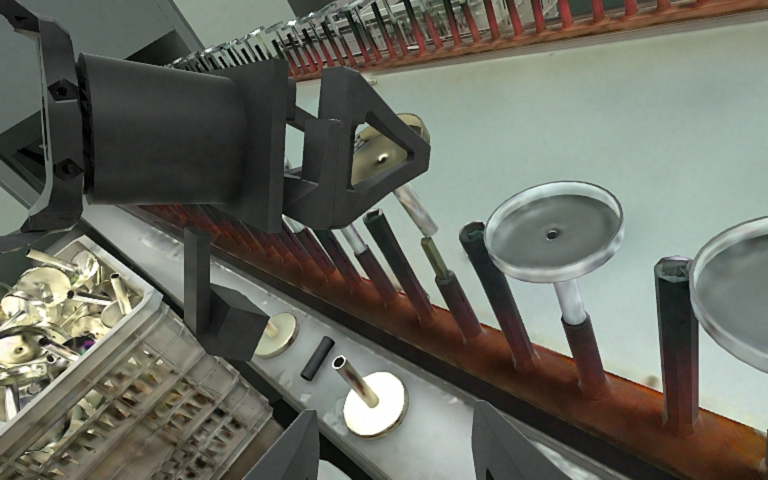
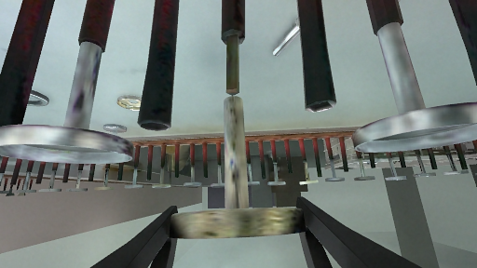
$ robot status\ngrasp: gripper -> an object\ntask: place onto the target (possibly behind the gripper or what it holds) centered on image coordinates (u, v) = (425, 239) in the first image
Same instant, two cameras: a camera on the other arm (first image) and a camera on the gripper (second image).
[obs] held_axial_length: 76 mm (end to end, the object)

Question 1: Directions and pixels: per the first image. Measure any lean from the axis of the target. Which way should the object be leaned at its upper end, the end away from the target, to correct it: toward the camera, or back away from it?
Back away from it
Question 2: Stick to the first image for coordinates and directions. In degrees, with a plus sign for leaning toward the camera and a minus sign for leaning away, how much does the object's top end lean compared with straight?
+4°
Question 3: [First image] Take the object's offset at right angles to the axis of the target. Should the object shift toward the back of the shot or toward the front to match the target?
Toward the front
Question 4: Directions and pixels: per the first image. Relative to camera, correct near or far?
Near
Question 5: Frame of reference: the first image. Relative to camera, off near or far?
Far
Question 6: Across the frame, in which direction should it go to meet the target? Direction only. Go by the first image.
left
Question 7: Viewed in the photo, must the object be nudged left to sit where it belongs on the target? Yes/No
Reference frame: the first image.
Yes
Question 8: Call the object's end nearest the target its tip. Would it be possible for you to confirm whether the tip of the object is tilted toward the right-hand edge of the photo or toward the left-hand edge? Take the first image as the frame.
It is tilted toward the right-hand edge.
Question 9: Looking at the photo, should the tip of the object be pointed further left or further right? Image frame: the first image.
It should be pointed further left.
